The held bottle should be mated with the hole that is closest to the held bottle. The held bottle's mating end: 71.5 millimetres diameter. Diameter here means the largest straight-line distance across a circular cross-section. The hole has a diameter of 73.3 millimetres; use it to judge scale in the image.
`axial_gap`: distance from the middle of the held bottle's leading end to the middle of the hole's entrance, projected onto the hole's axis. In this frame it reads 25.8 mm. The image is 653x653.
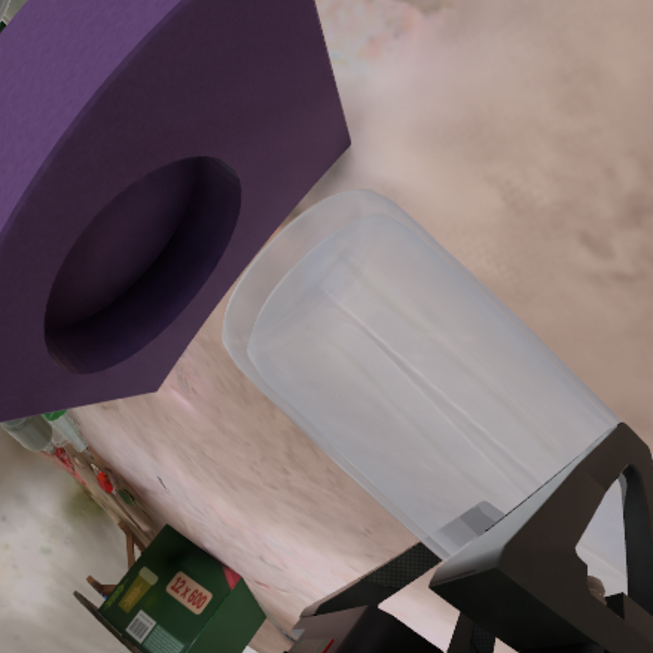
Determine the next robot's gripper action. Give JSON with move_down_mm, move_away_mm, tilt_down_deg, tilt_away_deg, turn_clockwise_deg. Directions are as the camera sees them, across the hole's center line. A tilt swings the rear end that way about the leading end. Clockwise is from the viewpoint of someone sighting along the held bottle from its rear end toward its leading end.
{"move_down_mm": 30.0, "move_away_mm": -27.5, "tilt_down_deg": -5, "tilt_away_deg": 4, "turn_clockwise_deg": 0}
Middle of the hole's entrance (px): (150, 272)
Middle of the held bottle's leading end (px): (299, 268)
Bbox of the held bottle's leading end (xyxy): [219, 186, 371, 342]
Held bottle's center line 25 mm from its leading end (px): (353, 320)
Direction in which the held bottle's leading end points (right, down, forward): [-0.72, -0.69, 0.02]
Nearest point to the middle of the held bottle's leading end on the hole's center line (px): (212, 329)
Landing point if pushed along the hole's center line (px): (243, 222)
